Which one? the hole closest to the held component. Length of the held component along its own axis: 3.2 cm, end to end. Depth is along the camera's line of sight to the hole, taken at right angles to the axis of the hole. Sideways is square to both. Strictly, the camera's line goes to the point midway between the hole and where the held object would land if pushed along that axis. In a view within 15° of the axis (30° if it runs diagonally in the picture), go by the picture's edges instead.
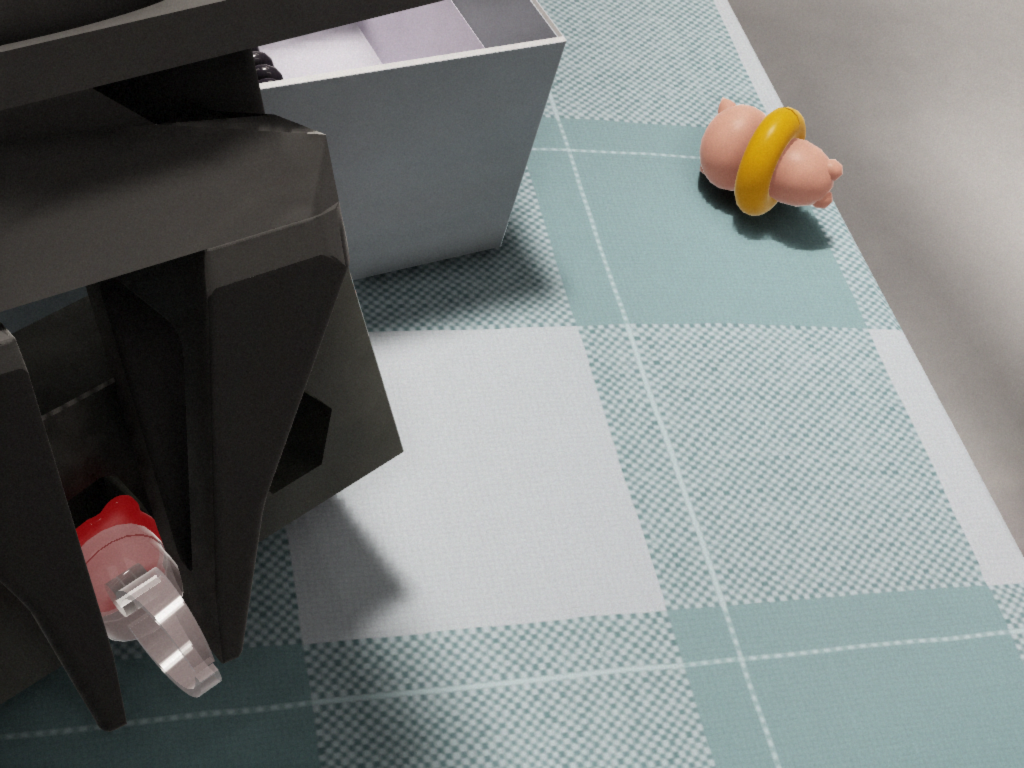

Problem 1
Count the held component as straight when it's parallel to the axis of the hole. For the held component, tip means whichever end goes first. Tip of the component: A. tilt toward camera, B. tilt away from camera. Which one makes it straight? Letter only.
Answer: B
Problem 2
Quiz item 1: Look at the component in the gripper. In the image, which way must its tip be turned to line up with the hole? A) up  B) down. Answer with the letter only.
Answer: B
